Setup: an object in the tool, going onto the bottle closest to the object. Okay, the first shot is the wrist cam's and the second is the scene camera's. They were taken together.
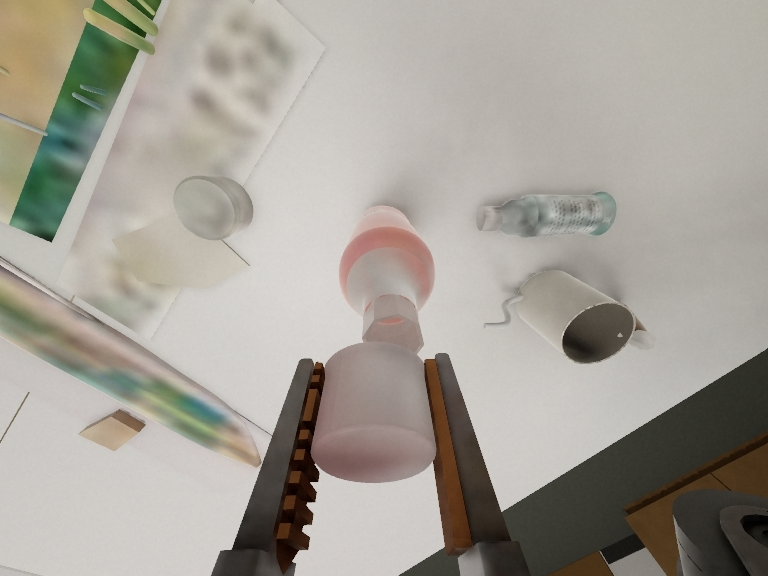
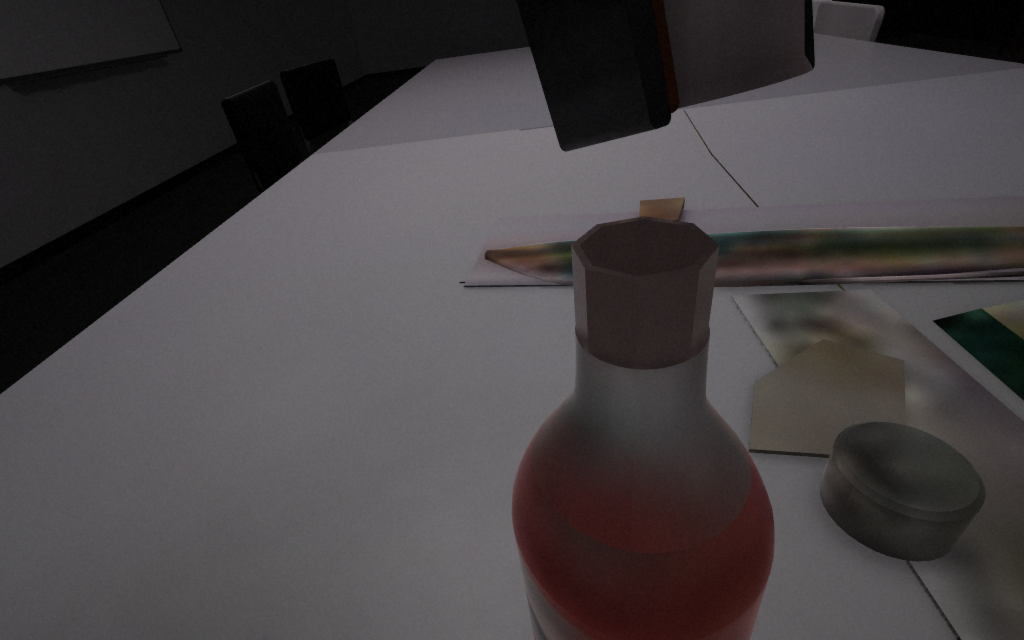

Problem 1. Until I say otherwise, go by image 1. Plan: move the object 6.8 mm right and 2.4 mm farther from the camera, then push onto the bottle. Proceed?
Not yet. Swing the object's tail end 12.2° closer to the camera, pivoting on its leading end. Then make that move, and slide it straight on.
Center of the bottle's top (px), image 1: x=393, y=341
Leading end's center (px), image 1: x=375, y=377
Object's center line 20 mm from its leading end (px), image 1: x=374, y=448
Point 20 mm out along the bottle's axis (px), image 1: x=397, y=377
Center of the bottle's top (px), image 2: x=642, y=244
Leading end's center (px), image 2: x=688, y=97
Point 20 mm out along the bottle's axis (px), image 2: x=647, y=122
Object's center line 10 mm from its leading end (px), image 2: x=682, y=21
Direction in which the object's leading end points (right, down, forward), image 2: [0.24, 0.89, 0.39]
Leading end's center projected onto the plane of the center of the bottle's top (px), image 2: x=678, y=234
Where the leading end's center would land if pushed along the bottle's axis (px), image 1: x=375, y=337
